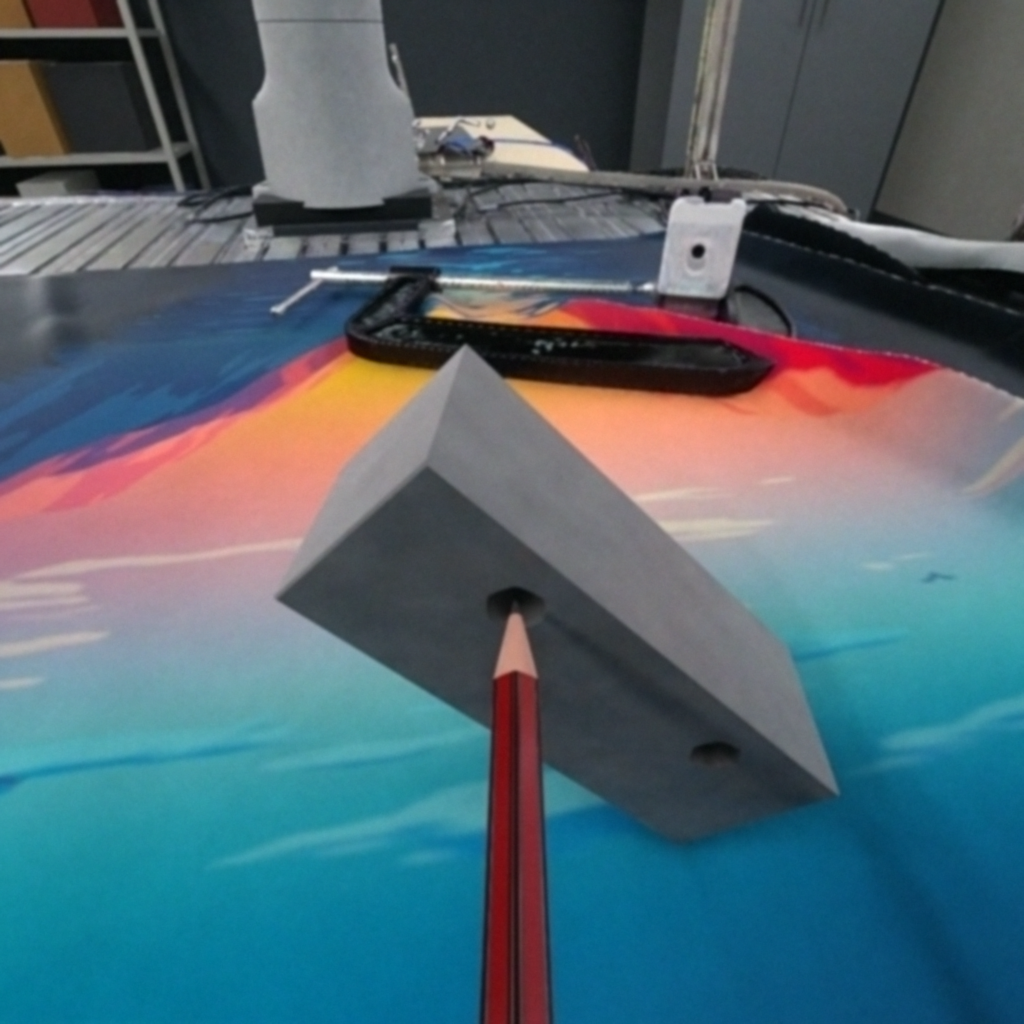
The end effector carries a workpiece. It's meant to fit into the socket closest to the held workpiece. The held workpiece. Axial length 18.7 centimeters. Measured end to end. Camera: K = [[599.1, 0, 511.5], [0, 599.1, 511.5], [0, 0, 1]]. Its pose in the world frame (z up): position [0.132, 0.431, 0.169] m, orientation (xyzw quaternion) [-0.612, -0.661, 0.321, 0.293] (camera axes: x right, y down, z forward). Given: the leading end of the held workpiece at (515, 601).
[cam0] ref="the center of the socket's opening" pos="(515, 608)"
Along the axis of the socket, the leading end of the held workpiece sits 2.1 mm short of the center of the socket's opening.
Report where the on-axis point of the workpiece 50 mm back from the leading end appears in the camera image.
(516, 927)
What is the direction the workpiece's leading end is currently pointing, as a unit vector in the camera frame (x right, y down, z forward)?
[0.00, -0.53, 0.85]
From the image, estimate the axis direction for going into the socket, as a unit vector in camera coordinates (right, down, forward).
[0.08, -0.62, 0.78]
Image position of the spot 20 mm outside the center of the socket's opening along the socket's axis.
(506, 706)
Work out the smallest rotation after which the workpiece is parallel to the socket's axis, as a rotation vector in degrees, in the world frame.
[0, 6, -4]
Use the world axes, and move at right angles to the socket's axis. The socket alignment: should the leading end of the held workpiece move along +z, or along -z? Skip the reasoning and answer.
-z
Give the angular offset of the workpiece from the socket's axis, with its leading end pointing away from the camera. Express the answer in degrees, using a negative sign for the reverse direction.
6.8
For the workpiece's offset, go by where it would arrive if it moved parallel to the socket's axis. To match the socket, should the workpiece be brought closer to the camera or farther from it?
Farther
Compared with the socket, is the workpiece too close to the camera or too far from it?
Too close
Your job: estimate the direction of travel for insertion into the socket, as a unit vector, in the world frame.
[-1.00, 0.00, 0.00]
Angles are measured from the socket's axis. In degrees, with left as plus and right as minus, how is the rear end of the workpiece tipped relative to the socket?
-3.9°
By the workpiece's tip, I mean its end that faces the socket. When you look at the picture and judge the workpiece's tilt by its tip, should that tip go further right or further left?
The tip should go further right.
